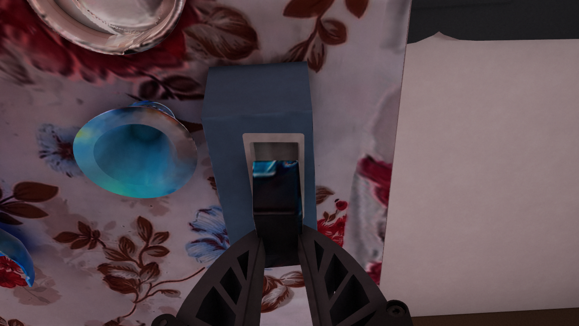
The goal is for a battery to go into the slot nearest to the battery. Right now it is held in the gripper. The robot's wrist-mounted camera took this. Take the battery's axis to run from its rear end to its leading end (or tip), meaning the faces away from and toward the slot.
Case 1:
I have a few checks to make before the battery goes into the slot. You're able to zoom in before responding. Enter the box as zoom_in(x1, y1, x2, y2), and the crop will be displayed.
zoom_in(160, 90, 370, 300)
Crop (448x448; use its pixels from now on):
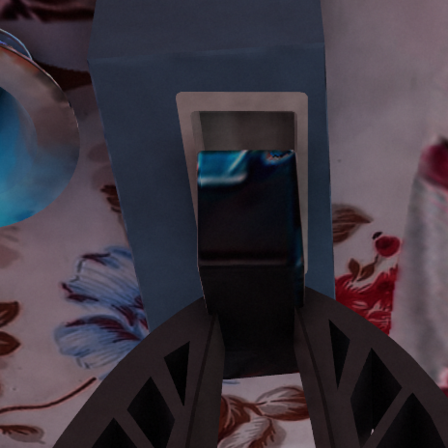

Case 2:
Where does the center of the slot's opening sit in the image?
[252, 191]

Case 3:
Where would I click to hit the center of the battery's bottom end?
[254, 212]

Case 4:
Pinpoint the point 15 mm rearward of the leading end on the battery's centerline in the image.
[256, 275]

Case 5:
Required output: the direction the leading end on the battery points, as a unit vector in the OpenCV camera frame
[-0.05, -0.78, 0.62]

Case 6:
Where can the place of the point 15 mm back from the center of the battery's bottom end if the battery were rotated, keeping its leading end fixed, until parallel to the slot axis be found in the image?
[255, 267]

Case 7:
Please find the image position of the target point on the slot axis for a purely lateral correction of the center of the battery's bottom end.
[252, 218]

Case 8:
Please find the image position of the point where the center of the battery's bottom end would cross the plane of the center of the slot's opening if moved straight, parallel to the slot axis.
[253, 185]

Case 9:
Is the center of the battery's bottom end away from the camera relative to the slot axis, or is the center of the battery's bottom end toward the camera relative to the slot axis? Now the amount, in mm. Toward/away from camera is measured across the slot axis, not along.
1.7 mm toward

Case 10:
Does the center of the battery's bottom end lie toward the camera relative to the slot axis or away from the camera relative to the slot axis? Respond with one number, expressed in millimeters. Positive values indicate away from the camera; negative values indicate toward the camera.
-1.7

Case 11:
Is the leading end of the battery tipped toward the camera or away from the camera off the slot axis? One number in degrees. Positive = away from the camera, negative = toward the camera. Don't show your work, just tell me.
-9

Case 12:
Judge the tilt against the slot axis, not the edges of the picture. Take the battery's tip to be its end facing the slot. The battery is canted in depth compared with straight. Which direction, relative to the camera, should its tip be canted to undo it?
Away from the camera
